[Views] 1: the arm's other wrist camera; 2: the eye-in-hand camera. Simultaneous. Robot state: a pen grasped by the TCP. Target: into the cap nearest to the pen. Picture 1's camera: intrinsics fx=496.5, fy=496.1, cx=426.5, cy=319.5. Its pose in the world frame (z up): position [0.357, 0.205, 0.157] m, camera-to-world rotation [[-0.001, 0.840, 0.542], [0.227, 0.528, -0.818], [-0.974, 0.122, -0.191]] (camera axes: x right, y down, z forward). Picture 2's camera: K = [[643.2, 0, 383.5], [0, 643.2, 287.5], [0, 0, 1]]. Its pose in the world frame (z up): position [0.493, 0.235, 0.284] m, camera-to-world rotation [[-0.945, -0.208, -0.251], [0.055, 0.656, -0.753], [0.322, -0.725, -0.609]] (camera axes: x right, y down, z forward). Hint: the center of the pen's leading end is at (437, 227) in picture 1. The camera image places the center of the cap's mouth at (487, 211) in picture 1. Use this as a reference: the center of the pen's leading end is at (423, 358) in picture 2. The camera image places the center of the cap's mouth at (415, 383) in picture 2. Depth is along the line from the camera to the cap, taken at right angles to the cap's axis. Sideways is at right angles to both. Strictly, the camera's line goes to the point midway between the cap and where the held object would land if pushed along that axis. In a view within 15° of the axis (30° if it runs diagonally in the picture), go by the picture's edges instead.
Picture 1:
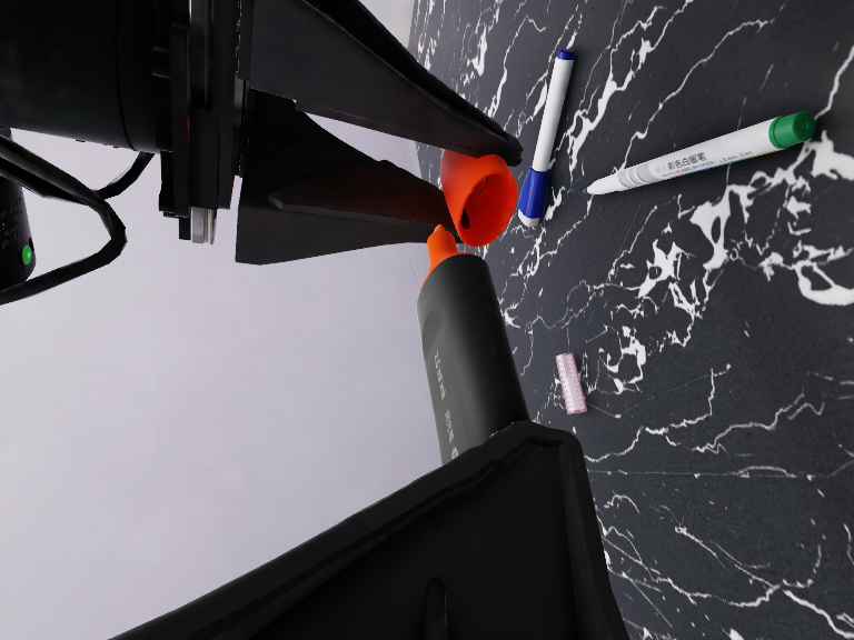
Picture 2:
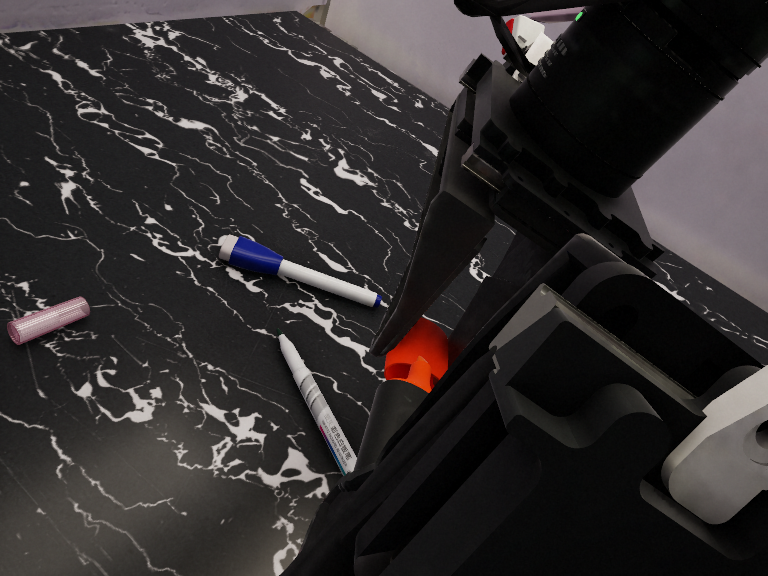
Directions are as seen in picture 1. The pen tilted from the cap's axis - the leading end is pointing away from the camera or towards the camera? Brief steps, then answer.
If it were straight, the pen would be seen about 36° from end-on
It's seen about 39° from end-on
Its tail end leans 39 - 36 = 3° away from the camera, so its leading end points towards the camera
Answer: Towards
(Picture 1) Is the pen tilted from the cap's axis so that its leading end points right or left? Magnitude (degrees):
5° right
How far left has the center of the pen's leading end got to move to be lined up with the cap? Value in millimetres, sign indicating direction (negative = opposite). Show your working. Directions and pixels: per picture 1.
Leading end at (437, 227), cap at (487, 211)
Gap along the axis ≈ 2.9 mm
Pushed straight in, it lands at (435, 221)
Its miss has a component of 51.6 px left
Scale that way ≈ 3.4 px/mm
Offset = 51.6 / 3.4 = 15.2 mm
Answer: -15.2
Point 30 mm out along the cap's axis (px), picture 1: (518, 274)
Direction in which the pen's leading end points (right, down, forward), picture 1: [-0.12, -0.75, 0.65]
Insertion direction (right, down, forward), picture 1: [-0.18, -0.70, 0.69]
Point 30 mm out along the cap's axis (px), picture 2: (407, 441)
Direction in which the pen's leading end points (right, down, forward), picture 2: [0.18, -0.50, 0.85]
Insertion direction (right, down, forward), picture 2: [0.13, -0.57, 0.81]
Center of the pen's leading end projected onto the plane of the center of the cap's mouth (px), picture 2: (423, 353)
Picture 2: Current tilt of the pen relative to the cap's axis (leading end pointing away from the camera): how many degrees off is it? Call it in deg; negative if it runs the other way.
+5
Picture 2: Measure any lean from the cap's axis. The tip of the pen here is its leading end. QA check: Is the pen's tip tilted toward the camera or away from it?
The tip is tilted 5° away from the camera.
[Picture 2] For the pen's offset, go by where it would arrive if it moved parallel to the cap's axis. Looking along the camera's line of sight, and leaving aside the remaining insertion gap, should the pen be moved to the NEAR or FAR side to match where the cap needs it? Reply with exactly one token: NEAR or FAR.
FAR
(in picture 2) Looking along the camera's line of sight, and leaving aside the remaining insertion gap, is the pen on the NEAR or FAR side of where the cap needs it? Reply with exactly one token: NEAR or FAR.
NEAR
